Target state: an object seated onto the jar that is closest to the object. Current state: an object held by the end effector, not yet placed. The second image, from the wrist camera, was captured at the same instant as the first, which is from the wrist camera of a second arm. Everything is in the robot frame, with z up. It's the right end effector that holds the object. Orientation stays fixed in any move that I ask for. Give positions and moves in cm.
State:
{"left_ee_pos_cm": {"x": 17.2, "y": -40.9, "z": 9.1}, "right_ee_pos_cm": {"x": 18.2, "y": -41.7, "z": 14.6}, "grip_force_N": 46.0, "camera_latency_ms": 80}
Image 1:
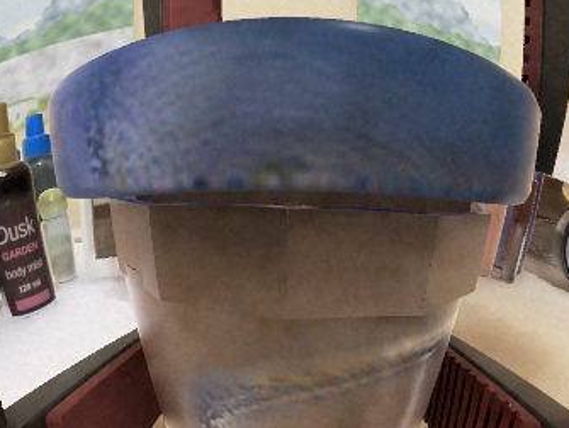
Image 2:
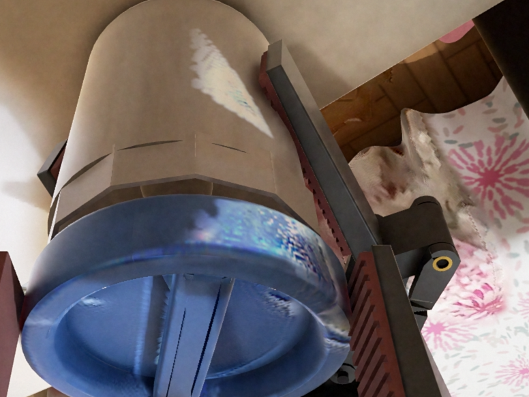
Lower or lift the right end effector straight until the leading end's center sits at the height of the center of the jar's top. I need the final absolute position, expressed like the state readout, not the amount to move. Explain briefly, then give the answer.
Now at {"x": 18.2, "y": -41.7, "z": 14.6}
Move by {"x": 0.0, "y": 0.0, "z": -0.4}
x: 18.2 + 0.0 = 18.2
y: -41.7 + 0.0 = -41.7
z: 14.6 - 0.4 = 14.2
Answer: {"x": 18.2, "y": -41.7, "z": 14.2}
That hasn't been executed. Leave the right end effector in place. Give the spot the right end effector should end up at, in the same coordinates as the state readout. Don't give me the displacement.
{"x": 18.2, "y": -41.7, "z": 14.6}
